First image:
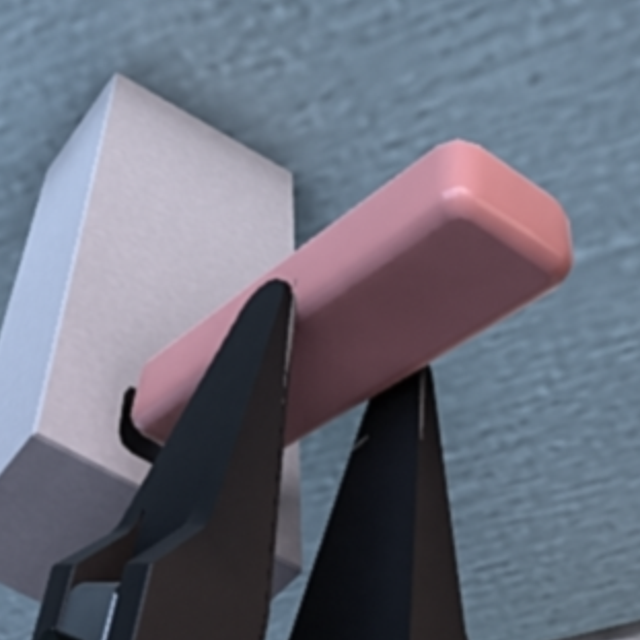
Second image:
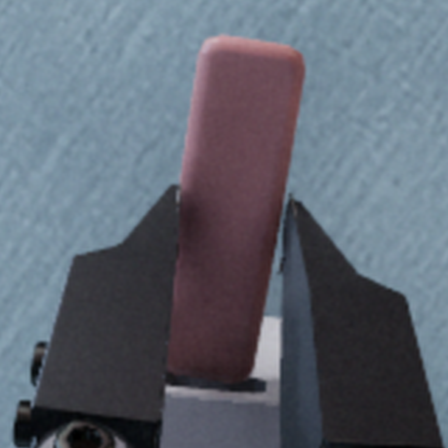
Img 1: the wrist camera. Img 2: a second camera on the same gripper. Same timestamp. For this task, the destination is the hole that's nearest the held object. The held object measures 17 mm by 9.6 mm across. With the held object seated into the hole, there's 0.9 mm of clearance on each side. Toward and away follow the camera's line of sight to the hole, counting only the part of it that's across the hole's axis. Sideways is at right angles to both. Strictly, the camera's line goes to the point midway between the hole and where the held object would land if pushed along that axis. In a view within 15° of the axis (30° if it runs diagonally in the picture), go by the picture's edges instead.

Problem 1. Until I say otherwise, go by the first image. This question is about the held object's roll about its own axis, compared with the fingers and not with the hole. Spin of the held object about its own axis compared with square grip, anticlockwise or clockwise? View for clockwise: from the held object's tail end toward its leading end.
clockwise
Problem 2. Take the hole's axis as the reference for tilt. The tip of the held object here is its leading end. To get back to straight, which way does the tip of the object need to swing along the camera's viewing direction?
Toward the camera
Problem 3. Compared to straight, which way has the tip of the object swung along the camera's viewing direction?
Away from the camera
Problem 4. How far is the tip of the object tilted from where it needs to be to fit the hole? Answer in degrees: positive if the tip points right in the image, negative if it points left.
-10.0°
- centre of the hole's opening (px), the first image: [184, 444]
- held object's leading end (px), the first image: [179, 427]
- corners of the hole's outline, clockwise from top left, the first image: [125, 380], [246, 444], [245, 511], [116, 445]
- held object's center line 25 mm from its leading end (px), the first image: [307, 342]
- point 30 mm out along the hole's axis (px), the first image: [323, 292]
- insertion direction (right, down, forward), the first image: [-0.51, 0.72, 0.48]
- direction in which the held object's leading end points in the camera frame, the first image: [-0.55, 0.55, 0.63]
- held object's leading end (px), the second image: [203, 371]
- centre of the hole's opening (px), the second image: [212, 381]
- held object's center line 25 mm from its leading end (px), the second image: [225, 236]
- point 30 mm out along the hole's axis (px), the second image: [225, 210]
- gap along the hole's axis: 2 mm
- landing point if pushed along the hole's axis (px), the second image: [202, 380]
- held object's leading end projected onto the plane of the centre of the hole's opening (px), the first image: [172, 434]
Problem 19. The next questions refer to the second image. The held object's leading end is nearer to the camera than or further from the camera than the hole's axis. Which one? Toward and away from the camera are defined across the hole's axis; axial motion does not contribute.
further
